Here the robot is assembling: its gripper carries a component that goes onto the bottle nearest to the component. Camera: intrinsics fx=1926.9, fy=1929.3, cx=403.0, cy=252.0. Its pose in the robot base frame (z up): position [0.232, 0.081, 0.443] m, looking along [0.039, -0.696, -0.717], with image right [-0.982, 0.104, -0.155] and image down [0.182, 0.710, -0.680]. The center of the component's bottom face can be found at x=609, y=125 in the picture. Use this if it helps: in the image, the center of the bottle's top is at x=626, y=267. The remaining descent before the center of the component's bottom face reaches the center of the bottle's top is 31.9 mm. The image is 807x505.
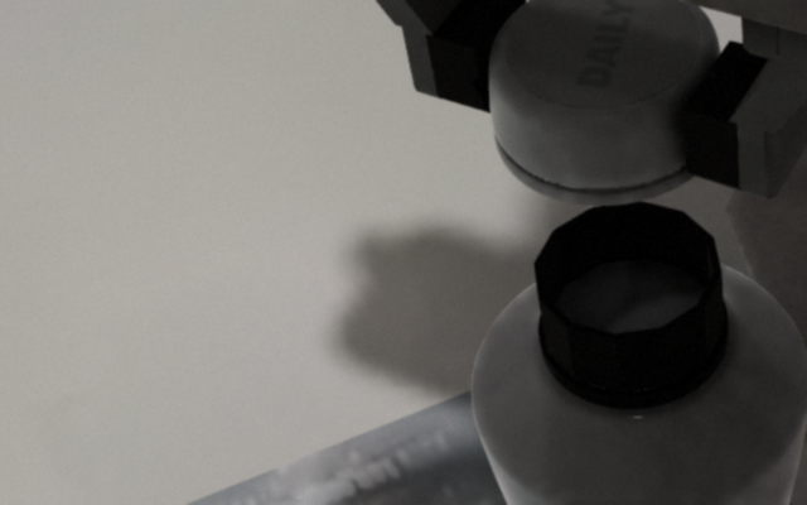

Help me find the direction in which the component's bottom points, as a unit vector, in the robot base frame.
[0.01, 0.00, -1.00]
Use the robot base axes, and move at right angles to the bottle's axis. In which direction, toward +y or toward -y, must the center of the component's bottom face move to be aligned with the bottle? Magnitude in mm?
+y, 4.4 mm
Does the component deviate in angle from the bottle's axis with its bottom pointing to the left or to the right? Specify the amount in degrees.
0°
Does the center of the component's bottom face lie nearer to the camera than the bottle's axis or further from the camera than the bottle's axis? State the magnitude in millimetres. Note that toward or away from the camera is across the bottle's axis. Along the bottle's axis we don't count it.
Further, 4.4 mm
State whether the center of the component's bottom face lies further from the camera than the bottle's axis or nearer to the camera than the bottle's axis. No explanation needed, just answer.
Further
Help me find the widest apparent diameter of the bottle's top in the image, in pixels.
187 px
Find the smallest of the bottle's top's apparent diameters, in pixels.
136 px
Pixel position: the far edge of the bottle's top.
x=619, y=201
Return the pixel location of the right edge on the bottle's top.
x=721, y=257
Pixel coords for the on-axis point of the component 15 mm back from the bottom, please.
x=603, y=59
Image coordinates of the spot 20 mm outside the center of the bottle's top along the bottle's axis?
x=618, y=191
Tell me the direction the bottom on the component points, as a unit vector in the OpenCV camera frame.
[0.15, 0.68, 0.71]
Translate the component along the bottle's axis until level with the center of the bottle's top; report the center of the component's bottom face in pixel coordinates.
x=623, y=250
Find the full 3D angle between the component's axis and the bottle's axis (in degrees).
1°
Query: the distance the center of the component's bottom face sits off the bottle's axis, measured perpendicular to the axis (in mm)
4.4 mm
